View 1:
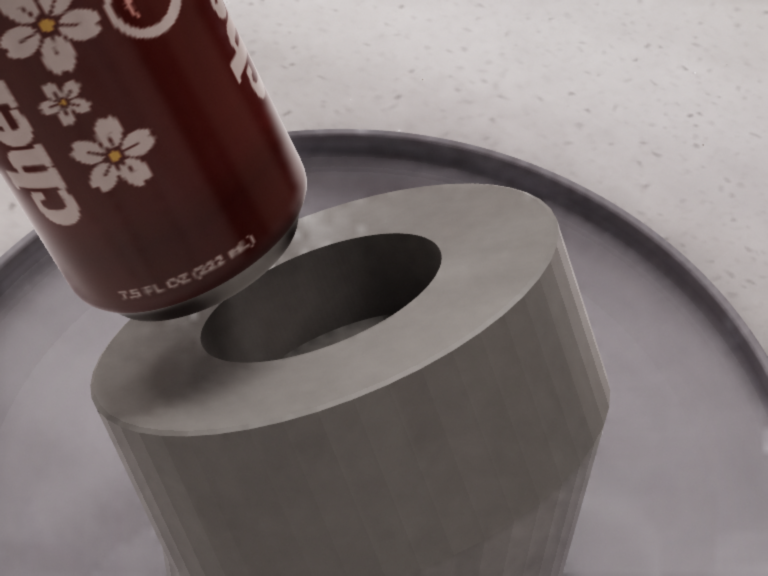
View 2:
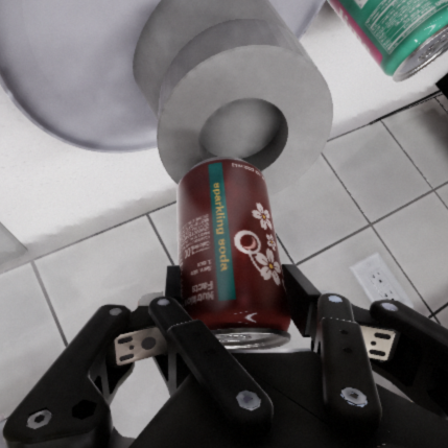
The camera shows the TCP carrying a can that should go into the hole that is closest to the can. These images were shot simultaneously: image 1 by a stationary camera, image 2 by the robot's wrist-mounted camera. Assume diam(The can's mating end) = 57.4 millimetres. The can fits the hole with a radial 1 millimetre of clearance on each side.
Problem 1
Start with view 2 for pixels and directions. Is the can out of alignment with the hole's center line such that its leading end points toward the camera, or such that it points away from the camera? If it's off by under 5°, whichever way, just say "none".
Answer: Toward
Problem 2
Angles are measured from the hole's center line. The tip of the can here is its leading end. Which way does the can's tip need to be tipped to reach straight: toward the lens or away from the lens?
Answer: Away from the lens, by 10°.
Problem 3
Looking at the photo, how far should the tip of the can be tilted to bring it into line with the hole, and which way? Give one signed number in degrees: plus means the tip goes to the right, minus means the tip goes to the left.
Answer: -3°
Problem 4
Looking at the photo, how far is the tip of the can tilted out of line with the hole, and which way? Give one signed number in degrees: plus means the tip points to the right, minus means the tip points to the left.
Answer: 3°
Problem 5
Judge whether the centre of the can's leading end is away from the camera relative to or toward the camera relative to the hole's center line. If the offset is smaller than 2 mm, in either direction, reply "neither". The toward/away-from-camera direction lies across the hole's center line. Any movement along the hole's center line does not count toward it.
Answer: Away
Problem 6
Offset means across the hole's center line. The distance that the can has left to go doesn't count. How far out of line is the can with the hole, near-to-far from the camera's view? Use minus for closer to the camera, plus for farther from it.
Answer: +10 mm
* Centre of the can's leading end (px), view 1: [204, 255]
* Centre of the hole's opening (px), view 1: [320, 294]
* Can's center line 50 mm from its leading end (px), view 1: [99, 66]
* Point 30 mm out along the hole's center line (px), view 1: [274, 179]
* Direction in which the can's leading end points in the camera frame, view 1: [0.37, 0.76, 0.53]
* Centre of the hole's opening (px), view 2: [242, 142]
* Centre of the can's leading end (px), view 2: [219, 180]
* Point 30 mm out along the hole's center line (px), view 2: [249, 170]
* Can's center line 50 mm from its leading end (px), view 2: [226, 247]
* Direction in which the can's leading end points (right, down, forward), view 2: [-0.02, -0.89, 0.46]
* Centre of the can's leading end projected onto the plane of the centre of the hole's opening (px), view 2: [217, 160]
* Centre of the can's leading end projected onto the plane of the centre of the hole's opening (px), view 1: [239, 336]
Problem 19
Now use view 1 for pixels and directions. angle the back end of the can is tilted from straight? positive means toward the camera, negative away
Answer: +9°
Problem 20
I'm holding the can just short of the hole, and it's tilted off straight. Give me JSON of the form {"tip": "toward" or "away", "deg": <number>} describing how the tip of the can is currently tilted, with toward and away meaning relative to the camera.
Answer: {"tip": "away", "deg": 9}
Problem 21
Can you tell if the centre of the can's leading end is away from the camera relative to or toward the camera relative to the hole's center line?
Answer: Toward
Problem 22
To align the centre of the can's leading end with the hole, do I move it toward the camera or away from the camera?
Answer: Away
